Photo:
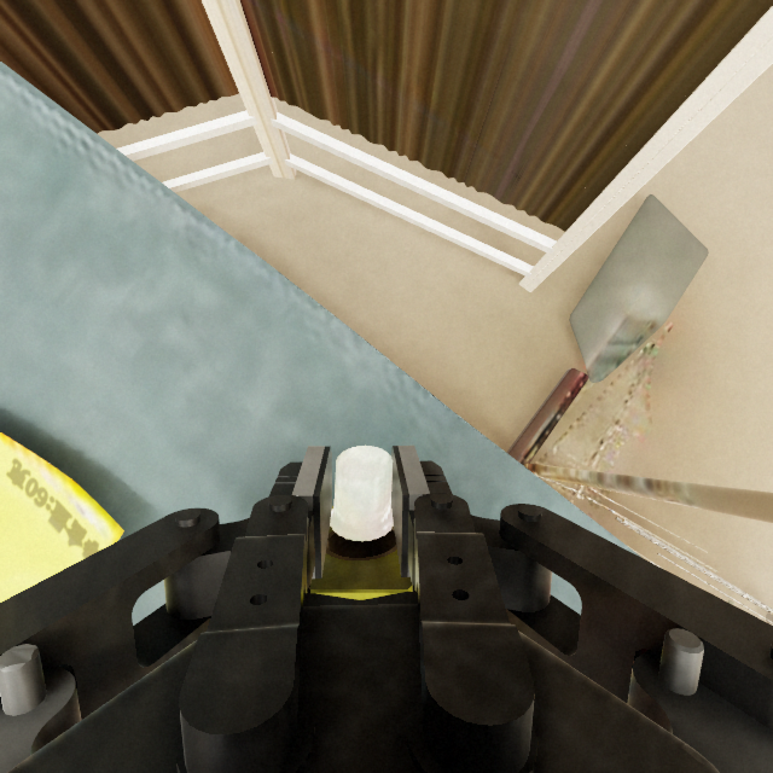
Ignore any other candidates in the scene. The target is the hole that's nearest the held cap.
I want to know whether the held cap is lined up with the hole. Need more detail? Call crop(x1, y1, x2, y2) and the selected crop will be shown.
crop(270, 410, 460, 600)
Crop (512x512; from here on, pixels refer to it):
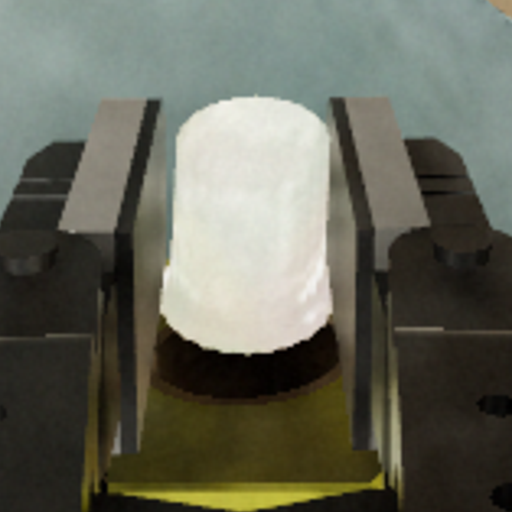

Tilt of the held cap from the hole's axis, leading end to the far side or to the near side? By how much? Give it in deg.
far side, 11°

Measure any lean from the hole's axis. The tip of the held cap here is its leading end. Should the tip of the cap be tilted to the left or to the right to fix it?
The tip should be tilted to the right.

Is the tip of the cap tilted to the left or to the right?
The tip is tilted to the left.

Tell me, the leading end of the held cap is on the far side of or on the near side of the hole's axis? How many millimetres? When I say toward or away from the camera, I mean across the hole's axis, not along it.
far side, 3 mm

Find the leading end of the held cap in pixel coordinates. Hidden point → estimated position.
(247, 304)

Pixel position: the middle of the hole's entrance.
(249, 351)

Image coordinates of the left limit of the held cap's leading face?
(158, 307)

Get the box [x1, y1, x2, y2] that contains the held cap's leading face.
[158, 255, 335, 358]

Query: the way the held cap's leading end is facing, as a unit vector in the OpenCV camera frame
[-0.02, 0.94, 0.35]

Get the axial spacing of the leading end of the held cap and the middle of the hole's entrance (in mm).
4 mm

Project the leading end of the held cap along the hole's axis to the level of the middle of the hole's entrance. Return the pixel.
(249, 338)

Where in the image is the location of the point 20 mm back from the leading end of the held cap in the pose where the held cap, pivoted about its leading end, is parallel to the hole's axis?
(234, 136)

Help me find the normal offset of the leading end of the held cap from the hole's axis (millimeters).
3 mm
